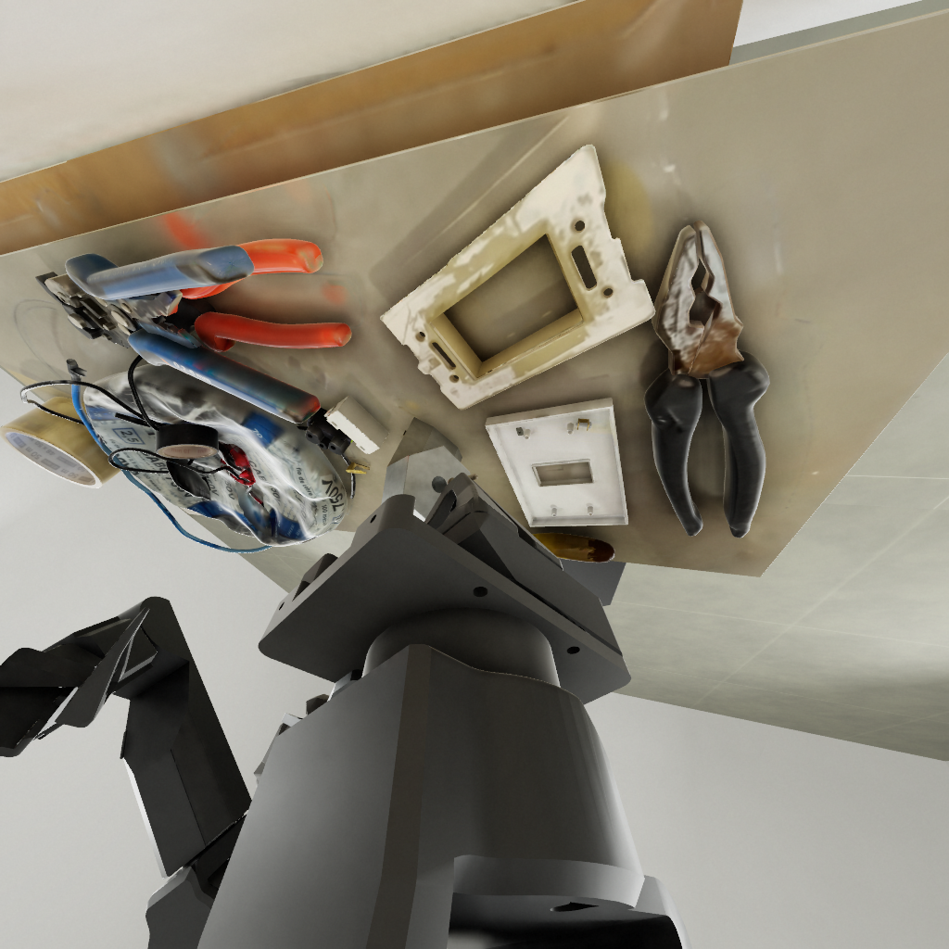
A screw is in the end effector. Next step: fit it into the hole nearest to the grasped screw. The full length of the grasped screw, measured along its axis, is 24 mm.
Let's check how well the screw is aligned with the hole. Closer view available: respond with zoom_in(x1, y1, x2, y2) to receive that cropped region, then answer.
zoom_in(400, 440, 500, 540)
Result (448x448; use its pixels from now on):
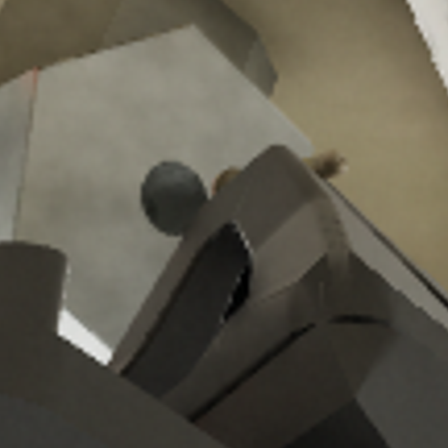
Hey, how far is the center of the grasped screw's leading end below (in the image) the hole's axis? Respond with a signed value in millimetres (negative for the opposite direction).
1.8
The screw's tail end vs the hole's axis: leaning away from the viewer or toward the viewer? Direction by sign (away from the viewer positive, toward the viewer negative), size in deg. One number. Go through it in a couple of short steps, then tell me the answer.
If it were straight, the screw would be seen about 34° from end-on
It's seen about 34° from end-on
Its tail end leans 34 - 34 = 0°
Final answer: 0
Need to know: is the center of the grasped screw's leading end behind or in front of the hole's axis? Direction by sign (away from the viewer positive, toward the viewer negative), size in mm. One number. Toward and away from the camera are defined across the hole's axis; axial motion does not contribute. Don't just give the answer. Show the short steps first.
Leading end at [228, 194], hole at [174, 198]
Gap along the axis ≈ 17.3 mm
Pushed straight in, it lands at [162, 215]
Its miss has a component of 17.3 px toward the viewer
Scale that way ≈ 6.22 px/mm
Offset = 17.3 / 6.22 = 2.8 mm
Final answer: -2.8
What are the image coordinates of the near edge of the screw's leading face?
[208, 200]
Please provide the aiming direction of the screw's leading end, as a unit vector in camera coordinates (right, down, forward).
[-0.59, 0.18, 0.79]
